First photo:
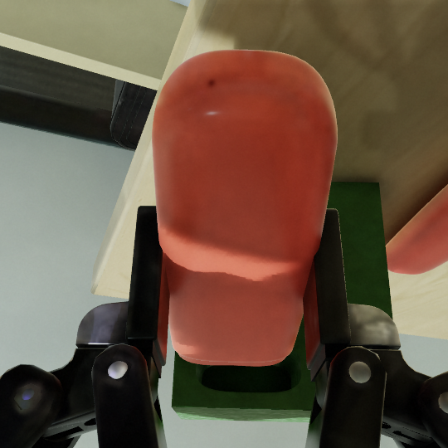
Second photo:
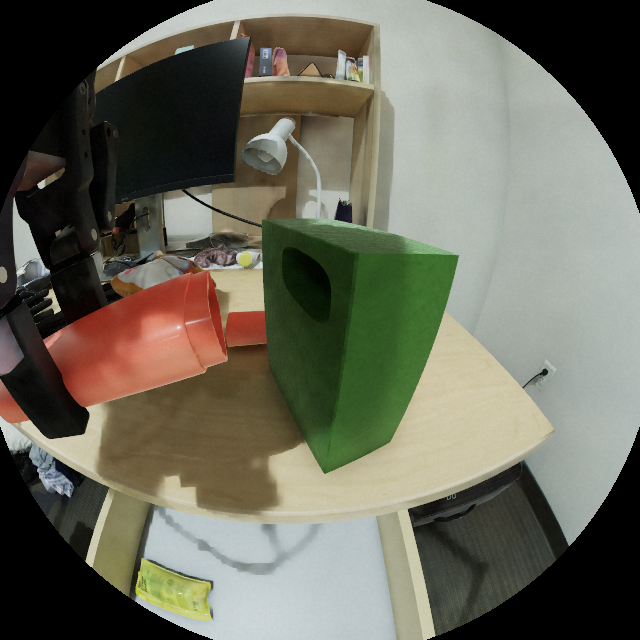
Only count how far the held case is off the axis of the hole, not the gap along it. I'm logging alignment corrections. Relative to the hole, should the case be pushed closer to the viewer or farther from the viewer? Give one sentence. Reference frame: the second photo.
It should be pushed farther from the viewer.

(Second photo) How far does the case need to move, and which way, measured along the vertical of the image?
4.9 mm toward the top

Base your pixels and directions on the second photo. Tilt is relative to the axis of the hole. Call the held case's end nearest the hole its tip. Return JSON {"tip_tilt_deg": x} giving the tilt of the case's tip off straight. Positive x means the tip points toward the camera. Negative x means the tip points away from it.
{"tip_tilt_deg": 5}

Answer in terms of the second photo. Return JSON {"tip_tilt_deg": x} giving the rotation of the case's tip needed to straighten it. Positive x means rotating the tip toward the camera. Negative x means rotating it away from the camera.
{"tip_tilt_deg": -5}

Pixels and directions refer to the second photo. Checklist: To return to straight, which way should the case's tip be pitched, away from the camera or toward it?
The tip should be pitched 5° away from the camera.

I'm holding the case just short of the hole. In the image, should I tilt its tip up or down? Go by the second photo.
Down

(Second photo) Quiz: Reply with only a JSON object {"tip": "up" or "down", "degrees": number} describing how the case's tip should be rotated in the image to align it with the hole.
{"tip": "down", "degrees": 8}

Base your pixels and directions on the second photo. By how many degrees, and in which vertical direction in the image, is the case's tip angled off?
8° up
